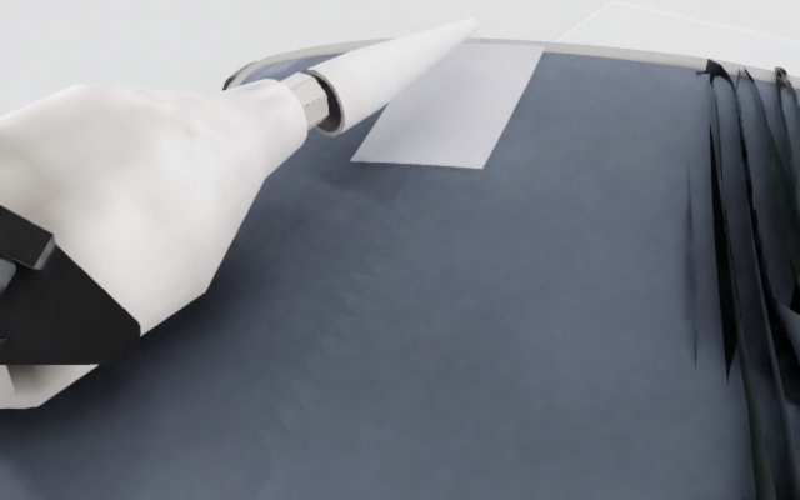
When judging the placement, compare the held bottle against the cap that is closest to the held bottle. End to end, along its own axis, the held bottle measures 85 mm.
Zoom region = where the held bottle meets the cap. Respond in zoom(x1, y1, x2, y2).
zoom(150, 0, 410, 260)
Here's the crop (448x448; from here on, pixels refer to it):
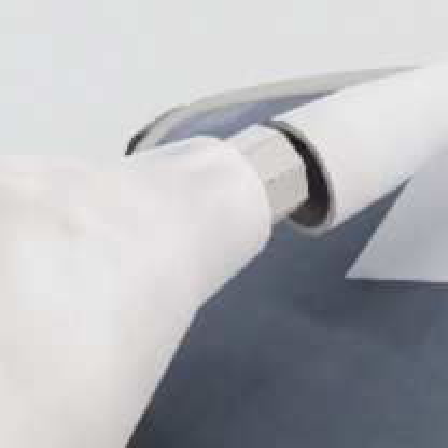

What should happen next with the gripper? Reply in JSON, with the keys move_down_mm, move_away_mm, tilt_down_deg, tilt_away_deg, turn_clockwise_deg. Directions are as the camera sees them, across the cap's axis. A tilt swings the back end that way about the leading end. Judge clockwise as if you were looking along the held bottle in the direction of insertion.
{"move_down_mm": 2.1, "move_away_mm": -0.7, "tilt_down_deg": -2, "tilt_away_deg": 6, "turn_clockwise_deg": 0}

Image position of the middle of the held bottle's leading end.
(274,169)

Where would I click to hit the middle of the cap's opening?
(293,178)

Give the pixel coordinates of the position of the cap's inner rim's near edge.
(320,165)

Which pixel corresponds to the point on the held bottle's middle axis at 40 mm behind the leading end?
(22,309)

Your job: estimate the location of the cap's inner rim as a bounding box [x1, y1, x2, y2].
[258, 128, 329, 227]

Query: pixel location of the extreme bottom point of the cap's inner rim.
(317,226)

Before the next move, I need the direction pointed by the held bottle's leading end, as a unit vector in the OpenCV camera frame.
[0.62, -0.49, 0.61]

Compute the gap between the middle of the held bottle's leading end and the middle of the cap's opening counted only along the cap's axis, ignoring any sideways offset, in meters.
0.0015 m

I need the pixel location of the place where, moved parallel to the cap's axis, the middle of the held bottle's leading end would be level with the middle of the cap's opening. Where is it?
(282,164)

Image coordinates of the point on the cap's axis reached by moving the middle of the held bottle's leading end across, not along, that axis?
(284,183)
